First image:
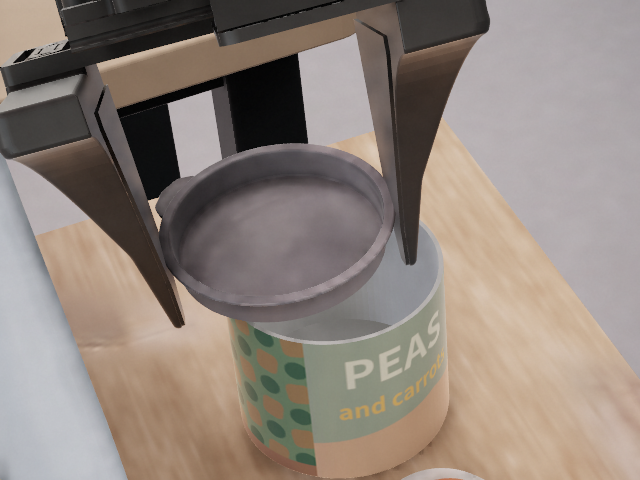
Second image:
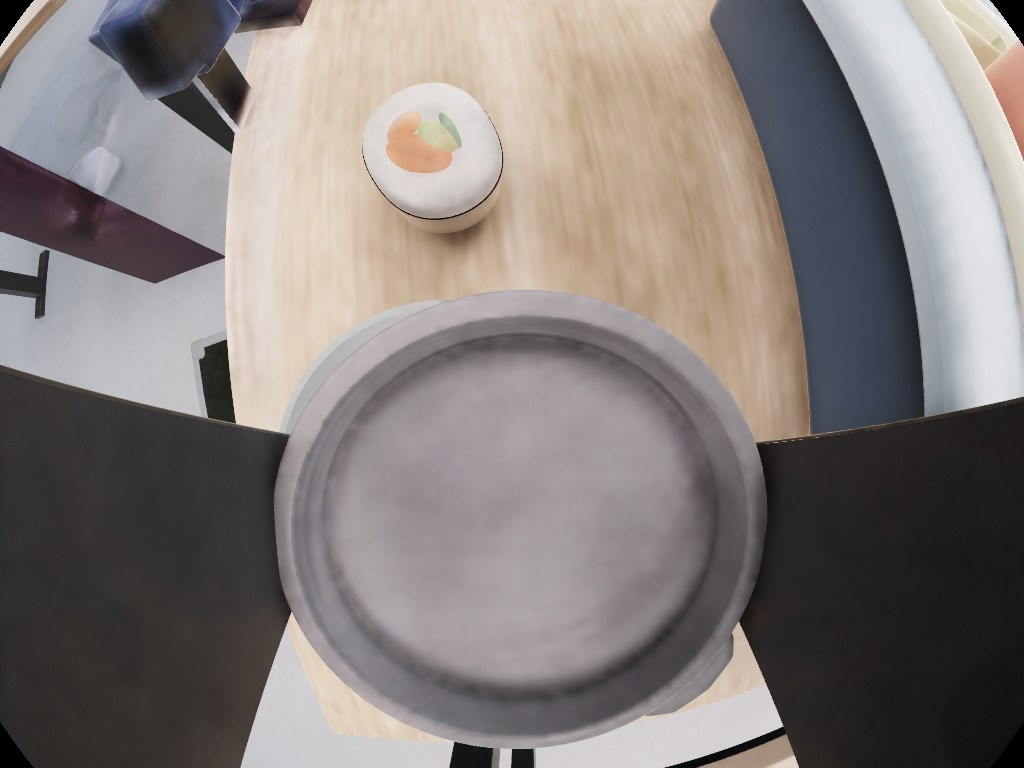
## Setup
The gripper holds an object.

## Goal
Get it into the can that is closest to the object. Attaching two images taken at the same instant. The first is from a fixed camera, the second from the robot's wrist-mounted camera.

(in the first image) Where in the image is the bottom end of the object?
[281, 247]
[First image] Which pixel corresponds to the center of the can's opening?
[331, 267]
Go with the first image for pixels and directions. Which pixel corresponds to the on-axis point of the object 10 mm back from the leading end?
[276, 221]
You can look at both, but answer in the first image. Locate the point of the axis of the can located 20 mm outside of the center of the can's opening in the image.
[325, 213]
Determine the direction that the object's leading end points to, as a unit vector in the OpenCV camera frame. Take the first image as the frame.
[0.14, 0.73, 0.67]
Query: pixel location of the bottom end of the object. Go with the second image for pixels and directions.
[523, 540]
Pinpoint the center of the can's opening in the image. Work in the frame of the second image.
[443, 497]
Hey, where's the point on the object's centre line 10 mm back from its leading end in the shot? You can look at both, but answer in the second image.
[527, 569]
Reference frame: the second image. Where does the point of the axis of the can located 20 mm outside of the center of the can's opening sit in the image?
[412, 545]
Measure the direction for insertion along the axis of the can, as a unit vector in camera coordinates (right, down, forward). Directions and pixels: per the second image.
[0.03, -0.02, 1.00]
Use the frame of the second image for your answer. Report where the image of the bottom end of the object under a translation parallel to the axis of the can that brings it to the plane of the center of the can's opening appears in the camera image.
[523, 521]
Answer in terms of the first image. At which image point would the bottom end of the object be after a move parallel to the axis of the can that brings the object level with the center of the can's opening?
[284, 268]
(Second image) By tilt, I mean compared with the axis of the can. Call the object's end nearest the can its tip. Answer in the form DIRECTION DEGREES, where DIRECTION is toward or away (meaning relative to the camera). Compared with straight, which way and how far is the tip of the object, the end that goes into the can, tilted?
away 2
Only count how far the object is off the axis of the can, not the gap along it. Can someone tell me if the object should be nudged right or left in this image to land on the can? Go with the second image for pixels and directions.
It should be nudged left.
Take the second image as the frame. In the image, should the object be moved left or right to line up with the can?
Left
